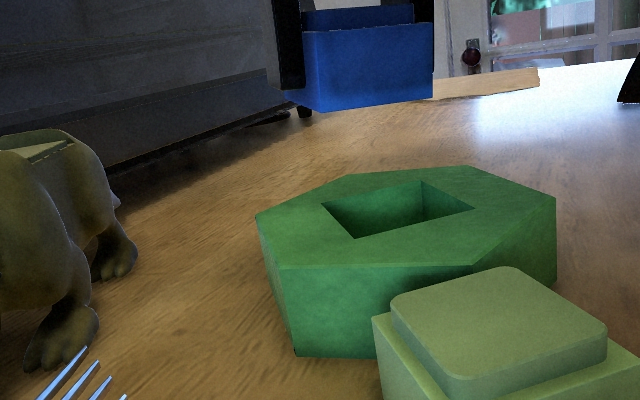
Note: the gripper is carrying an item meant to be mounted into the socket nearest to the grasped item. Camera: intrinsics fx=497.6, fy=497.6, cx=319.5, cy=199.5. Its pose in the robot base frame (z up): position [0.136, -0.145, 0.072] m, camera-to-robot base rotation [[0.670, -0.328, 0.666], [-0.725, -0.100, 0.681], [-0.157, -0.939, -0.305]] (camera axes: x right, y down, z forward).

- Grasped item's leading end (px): (354, 98)
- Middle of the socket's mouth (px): (391, 205)
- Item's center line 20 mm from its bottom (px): (350, 24)
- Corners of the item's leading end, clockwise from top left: (284, 98), (379, 86), (433, 98), (320, 113)
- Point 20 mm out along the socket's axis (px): (383, 136)
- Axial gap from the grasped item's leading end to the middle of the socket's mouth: 29.8 mm
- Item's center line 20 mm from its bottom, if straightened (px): (344, 25)
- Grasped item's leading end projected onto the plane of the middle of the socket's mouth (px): (367, 196)
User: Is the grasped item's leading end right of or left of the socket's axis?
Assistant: Left
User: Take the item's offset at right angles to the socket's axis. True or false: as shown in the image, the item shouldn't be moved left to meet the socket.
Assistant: True
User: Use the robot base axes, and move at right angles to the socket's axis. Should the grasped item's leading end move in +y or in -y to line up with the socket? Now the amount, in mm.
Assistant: -y, 11.9 mm
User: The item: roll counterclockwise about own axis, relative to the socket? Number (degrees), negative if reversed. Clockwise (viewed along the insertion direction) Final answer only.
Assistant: +5
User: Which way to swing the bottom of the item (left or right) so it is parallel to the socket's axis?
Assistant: Right
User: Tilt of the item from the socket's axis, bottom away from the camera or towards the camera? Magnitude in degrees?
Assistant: Away, 2 degrees
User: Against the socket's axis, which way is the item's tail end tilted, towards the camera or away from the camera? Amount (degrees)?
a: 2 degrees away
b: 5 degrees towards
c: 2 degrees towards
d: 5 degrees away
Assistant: c
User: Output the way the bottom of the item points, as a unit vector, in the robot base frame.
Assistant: [-0.03, 0.08, -1.00]
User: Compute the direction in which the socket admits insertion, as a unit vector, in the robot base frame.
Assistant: [0.00, 0.00, -1.00]
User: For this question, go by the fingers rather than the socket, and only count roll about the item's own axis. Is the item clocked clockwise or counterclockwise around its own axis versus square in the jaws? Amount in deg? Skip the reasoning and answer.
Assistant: Counterclockwise, 5 degrees
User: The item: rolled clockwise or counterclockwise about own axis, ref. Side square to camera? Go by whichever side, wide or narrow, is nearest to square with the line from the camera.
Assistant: Counterclockwise
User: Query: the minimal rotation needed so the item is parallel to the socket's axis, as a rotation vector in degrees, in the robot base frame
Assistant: [-5, -2, 0]
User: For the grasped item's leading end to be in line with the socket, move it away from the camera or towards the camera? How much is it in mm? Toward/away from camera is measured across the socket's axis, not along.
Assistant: Towards, 10.7 mm
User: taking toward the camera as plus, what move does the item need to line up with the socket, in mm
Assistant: +10.7 mm
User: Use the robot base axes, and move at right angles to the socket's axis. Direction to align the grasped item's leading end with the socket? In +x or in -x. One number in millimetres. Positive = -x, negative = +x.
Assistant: +4.2
